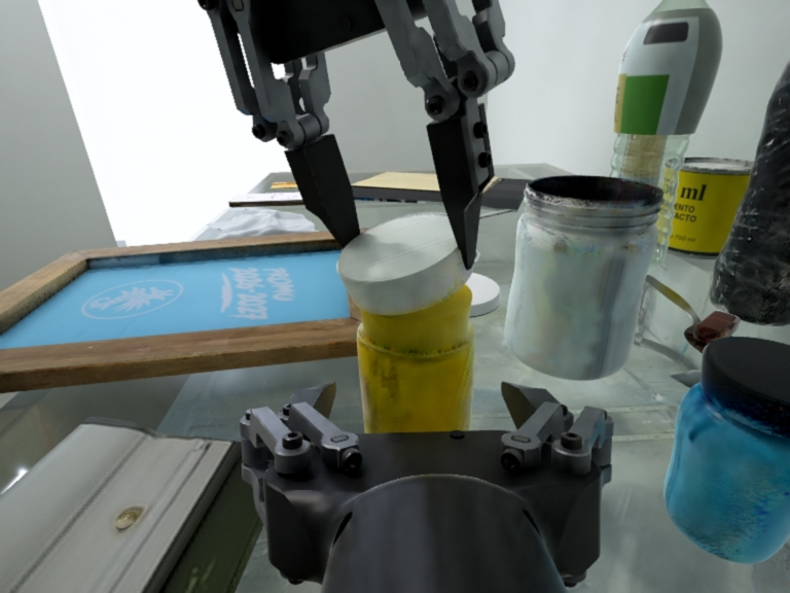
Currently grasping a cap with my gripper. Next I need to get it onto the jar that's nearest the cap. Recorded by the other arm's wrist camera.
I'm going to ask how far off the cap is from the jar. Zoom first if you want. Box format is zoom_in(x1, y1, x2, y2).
zoom_in(280, 170, 500, 390)
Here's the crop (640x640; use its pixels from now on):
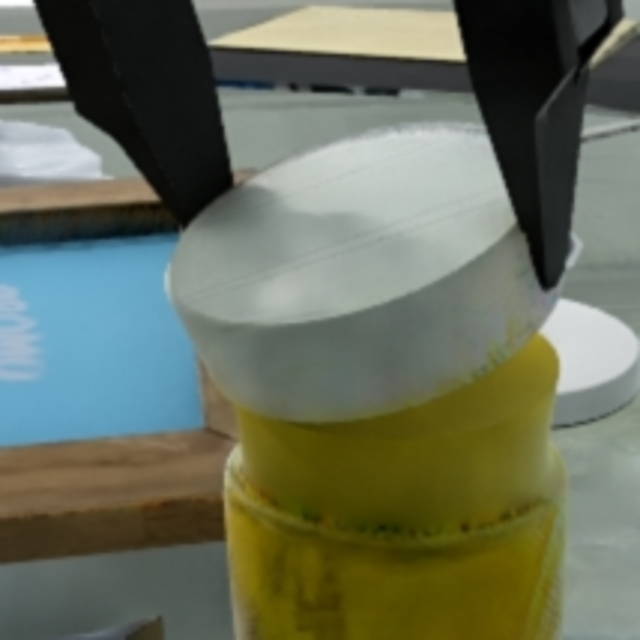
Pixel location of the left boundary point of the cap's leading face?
[207, 345]
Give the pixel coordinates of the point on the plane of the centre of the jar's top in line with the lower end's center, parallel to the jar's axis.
[380, 369]
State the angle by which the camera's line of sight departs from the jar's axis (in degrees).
64.5°
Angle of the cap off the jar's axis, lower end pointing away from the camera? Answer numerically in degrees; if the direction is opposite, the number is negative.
8.9
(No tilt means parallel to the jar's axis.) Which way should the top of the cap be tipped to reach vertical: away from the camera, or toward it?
away
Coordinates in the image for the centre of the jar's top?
[392, 359]
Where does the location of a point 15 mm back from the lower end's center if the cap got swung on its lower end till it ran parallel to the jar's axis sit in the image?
[379, 212]
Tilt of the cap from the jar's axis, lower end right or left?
Right
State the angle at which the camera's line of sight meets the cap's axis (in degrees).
59.4°
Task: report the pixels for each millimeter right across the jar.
6.2
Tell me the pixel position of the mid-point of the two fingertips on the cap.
[383, 286]
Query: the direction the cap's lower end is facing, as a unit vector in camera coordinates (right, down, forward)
[0.29, 0.79, 0.54]
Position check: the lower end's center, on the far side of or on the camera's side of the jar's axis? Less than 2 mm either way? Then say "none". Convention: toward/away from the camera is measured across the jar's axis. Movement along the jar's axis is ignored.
Camera's side
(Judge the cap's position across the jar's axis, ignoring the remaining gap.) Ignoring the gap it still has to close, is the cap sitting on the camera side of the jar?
Yes
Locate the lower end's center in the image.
[380, 305]
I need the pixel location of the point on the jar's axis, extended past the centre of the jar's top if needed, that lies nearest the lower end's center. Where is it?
[392, 295]
